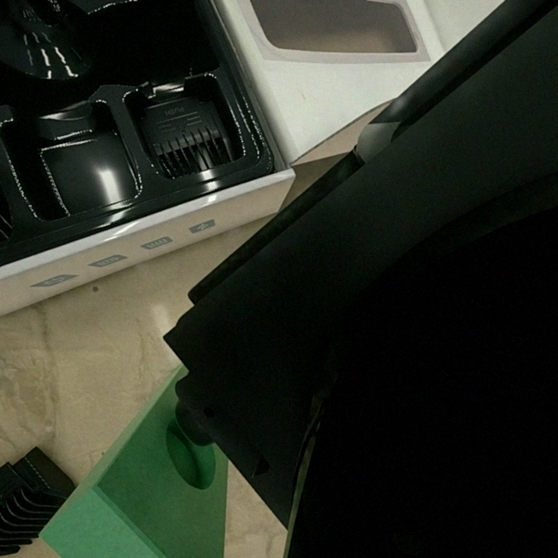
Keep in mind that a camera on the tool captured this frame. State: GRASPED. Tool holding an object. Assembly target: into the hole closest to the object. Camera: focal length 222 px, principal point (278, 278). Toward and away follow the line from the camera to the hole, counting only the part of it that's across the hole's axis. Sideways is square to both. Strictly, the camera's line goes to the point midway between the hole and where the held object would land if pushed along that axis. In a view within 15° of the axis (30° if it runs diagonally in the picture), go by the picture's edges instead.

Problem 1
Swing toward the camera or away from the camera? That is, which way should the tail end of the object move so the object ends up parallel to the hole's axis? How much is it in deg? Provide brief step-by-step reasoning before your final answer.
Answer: If it were straight, the object would be seen about 64° from end-on
It's seen about 70° from end-on
Its tail end leans 70 - 64 = 6° away from the camera, so its leading end points toward the camera
Final answer: 6° toward

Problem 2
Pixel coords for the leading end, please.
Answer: (186, 426)

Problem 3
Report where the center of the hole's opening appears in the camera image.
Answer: (192, 447)

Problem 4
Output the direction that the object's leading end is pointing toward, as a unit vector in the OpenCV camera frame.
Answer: [-0.76, 0.59, -0.28]

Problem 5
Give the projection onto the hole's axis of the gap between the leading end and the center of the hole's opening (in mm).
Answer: 2.1

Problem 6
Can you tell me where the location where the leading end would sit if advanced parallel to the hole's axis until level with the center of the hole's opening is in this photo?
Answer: (182, 429)

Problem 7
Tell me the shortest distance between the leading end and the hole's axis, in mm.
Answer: 8.8
